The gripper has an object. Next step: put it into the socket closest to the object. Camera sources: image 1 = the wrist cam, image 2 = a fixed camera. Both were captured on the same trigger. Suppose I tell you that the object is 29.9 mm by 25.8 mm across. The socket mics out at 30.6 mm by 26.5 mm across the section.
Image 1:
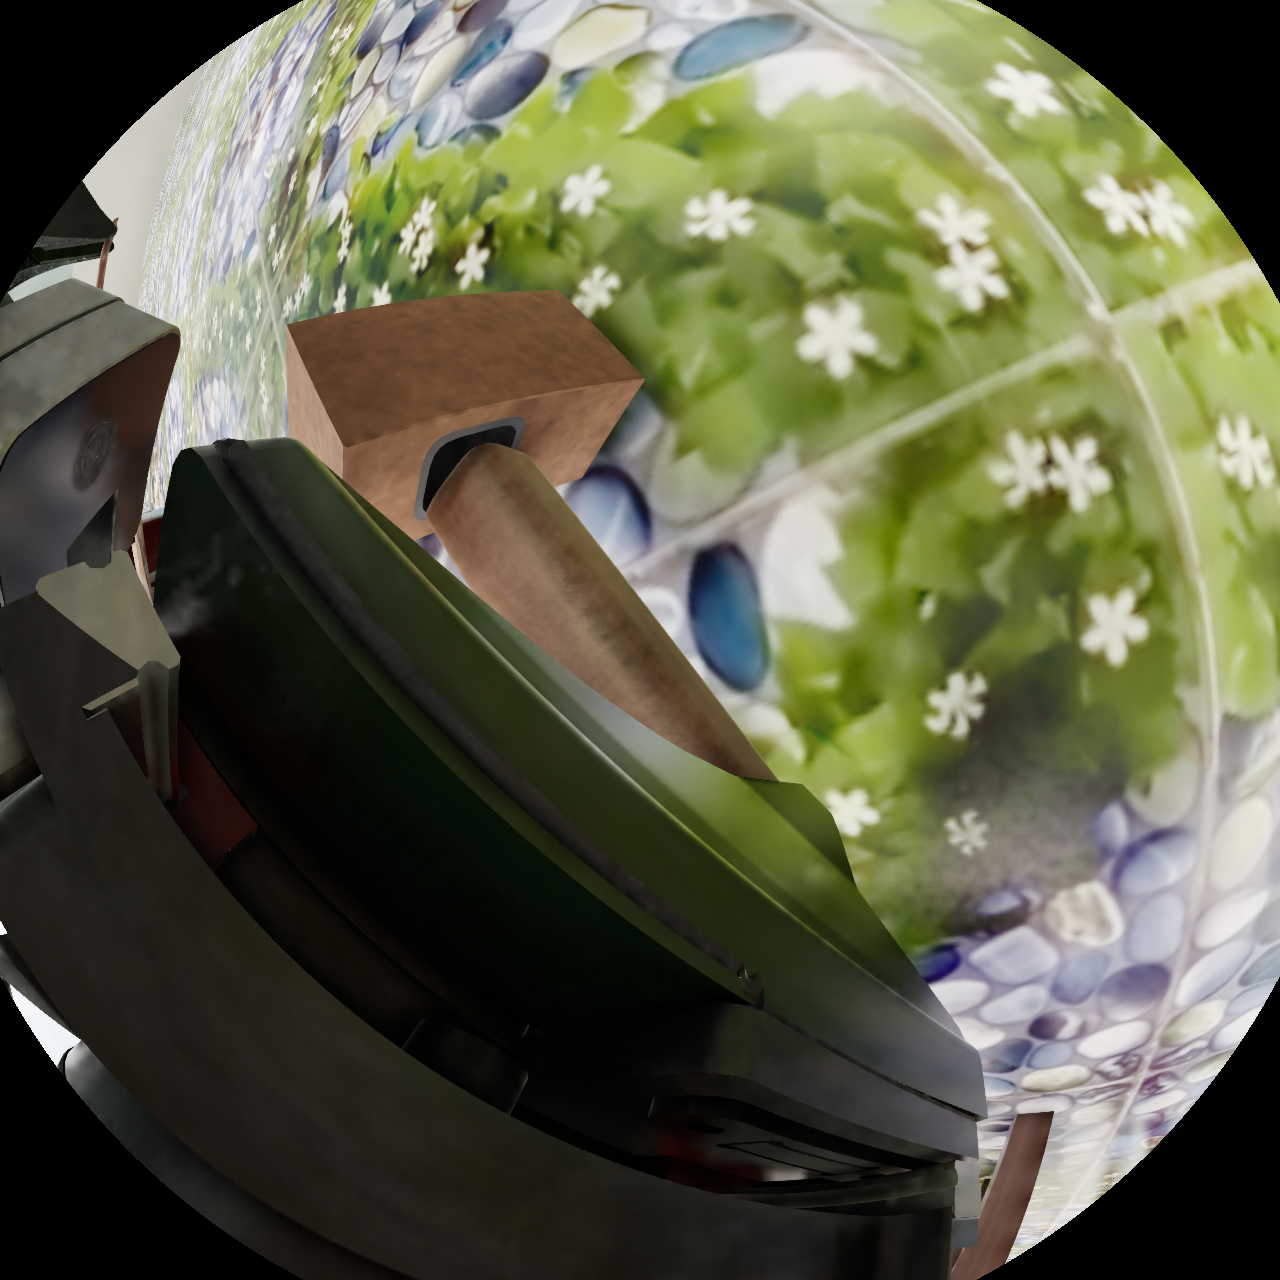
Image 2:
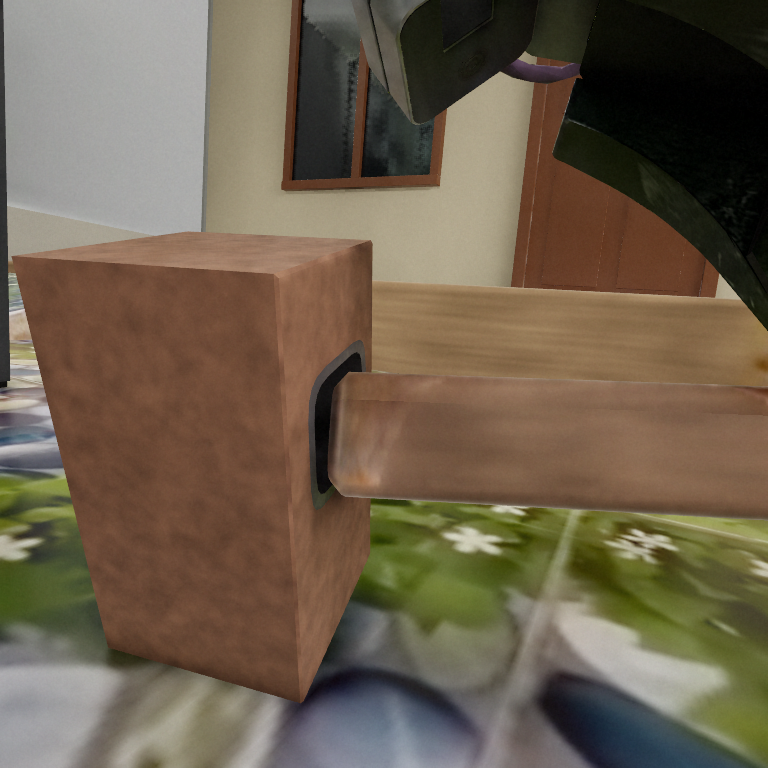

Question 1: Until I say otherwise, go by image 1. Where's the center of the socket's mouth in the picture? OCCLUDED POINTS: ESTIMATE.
(468, 470)
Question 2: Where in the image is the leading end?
(474, 480)
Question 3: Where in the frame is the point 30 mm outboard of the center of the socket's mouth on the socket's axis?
(524, 552)
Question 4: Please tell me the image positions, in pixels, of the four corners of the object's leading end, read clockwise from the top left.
(475, 436), (527, 454), (474, 518), (419, 510)
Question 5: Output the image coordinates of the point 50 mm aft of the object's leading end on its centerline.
(570, 617)
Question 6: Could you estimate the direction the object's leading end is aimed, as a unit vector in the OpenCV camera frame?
[-0.59, -0.79, 0.17]
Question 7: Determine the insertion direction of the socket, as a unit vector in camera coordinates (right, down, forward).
[-0.59, -0.81, 0.05]
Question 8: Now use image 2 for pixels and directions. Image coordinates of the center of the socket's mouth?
(341, 419)
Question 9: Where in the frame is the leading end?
(343, 435)
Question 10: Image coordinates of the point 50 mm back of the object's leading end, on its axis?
(578, 444)
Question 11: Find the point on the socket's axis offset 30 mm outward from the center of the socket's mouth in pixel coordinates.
(473, 437)
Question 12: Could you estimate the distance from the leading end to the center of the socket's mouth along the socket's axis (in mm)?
1.8 mm
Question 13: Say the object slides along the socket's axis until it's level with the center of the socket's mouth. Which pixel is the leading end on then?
(336, 434)
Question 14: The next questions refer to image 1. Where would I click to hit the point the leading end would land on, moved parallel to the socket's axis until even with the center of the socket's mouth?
(471, 476)
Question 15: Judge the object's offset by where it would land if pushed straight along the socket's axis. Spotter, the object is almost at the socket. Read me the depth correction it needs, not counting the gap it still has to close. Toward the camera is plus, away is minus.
+4.2 mm
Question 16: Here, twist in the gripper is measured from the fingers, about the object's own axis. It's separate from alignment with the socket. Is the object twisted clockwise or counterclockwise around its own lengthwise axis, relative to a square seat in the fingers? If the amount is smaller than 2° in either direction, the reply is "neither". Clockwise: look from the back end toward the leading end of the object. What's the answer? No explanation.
Clockwise
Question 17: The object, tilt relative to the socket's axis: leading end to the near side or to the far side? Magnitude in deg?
Far side, 7°
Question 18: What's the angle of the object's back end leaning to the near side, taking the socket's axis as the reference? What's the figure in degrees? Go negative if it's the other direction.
7
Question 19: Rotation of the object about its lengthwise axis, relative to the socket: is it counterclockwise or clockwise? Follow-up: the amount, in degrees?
Clockwise, 31°
